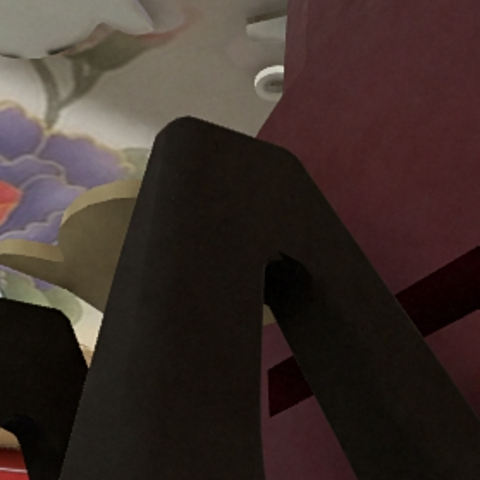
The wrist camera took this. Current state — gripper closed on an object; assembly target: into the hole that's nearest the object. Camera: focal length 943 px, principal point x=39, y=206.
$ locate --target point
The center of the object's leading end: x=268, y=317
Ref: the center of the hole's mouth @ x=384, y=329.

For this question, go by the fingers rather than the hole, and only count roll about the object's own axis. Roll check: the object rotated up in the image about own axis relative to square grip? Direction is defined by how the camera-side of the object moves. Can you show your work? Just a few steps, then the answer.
Across its leading end, its midline runs from x=266, y=324 to x=269, y=310
Square in the fingers, that would run from x=268, y=324 to x=268, y=310
So it's rolled about 13° down in the image
Final answer: no

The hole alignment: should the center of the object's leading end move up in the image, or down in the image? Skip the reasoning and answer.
up

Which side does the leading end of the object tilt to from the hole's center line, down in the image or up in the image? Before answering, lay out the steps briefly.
Leading end at x=268, y=317
30 mm back along its center line: x=59, y=212
If it were straight, that would be at x=38, y=244
The difference has a component of 37.1 px up in the image
At about 9.21 px/mm, that's 37.1 / 9.21 = 4.0 mm
Its tail end leans asin(4.0 / 30) = 8° that way, so its leading end points down in the image
Final answer: down

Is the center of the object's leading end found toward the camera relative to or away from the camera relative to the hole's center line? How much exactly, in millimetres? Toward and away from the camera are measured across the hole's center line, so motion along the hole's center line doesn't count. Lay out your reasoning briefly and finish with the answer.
Leading end at x=268, y=317, hole at x=384, y=329
Gap along the axis ≈ 11.3 mm
Pushed straight in, it lands at x=346, y=342
Its miss has a component of 32.6 px away from the camera
Scale that way ≈ 5.37 px/mm
Offset = 32.6 / 5.37 = 6.1 mm
Final answer: away, 6.1 mm

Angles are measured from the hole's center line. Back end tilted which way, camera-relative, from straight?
Toward the camera.

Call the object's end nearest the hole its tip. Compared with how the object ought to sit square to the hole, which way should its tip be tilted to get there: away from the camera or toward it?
Toward it

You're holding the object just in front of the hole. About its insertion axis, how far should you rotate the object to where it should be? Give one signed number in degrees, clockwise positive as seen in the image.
-13°

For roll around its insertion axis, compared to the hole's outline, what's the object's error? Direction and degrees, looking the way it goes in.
Clockwise 13°
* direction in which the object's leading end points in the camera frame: [0.83, 0.42, 0.36]
